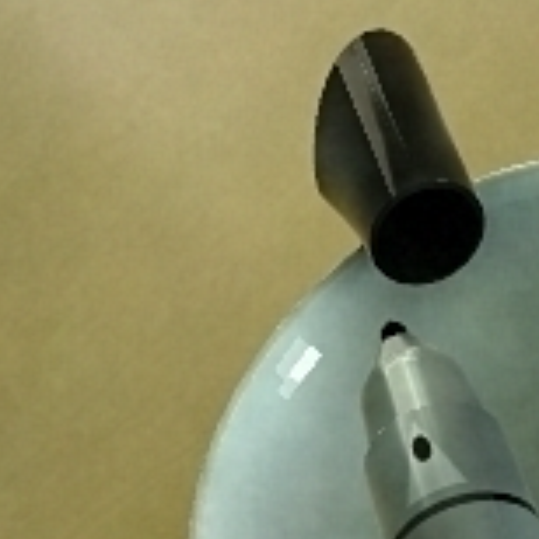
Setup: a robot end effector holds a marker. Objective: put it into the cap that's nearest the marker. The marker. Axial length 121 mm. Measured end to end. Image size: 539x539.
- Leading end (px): [388, 318]
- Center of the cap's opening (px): [428, 235]
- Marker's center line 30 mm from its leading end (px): [450, 500]
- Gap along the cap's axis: 20.3 mm
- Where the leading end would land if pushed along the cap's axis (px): [348, 213]
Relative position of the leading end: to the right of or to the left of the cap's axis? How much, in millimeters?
Left, 8.5 mm
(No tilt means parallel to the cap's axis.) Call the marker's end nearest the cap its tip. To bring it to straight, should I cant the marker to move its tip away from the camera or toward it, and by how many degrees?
Tip toward the camera, 5°
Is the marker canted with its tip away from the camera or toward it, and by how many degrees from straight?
Tip away from the camera, 5°
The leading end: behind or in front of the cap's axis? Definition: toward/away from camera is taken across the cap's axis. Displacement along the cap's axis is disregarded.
In front
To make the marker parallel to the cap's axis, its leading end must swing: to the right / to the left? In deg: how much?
Left, 1 deg
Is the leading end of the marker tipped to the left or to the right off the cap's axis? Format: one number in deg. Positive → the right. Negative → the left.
1
